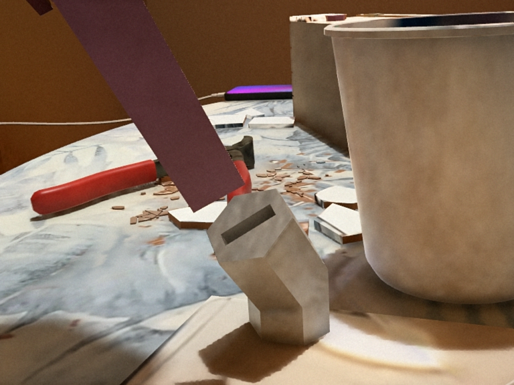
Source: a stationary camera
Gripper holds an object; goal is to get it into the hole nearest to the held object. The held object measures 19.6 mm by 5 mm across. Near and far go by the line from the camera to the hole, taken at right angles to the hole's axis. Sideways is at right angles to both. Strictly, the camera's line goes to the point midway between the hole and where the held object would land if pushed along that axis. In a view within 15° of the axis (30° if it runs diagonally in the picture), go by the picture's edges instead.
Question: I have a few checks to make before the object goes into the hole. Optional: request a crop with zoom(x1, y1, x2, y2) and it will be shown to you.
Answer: zoom(20, 0, 300, 280)
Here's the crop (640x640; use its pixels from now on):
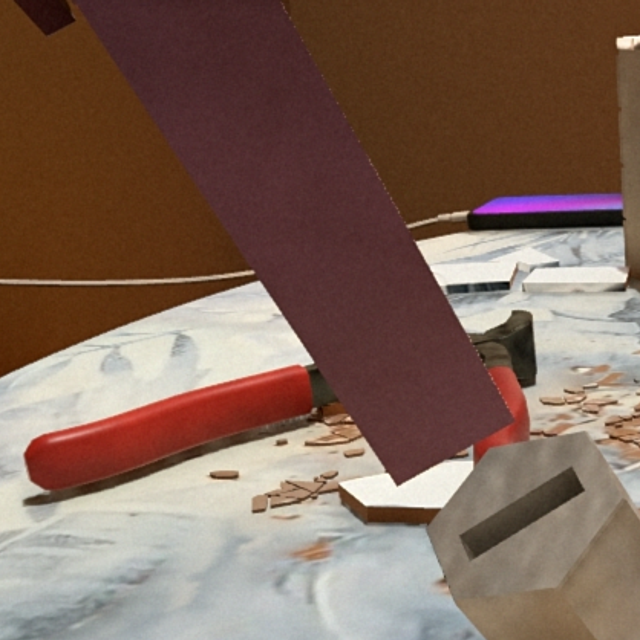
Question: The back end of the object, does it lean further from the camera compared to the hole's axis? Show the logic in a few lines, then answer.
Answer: Leading end at [452, 444]
50 mm back along its center line: [283, 169]
If it were straight, that would be at [260, 194]
The difference has a component of 8.1 px further from the camera
At about 3.84 px/mm, that's 8.1 / 3.84 = 2.1 mm
Its back end leans asin(2.1 / 50) = 2° that way, so its leading end points nearer to the camera
Answer: Yes
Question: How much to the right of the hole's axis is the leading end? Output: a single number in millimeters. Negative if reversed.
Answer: -2.0
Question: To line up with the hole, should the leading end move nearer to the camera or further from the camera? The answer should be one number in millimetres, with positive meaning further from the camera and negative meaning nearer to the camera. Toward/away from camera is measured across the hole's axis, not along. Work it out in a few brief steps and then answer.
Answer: Leading end at [452, 444], hole at [521, 513]
Gap along the axis ≈ 20.3 mm
Pushed straight in, it lands at [513, 524]
Its miss has a component of 4.4 px nearer to the camera
Scale that way ≈ 4.44 px/mm
Offset = 4.4 / 4.44 = 1.0 mm
Answer: 1.0
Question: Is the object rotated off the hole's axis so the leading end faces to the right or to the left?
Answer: Left
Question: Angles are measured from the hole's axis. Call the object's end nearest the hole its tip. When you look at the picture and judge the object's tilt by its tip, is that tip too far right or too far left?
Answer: The tip is too far left.
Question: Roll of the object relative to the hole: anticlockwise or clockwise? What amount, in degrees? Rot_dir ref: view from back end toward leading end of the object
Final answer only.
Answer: 1 degree anticlockwise
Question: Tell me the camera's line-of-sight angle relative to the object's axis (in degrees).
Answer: 53
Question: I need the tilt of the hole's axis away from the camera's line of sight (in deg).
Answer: 47
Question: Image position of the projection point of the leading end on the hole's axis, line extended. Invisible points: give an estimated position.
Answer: [460, 433]
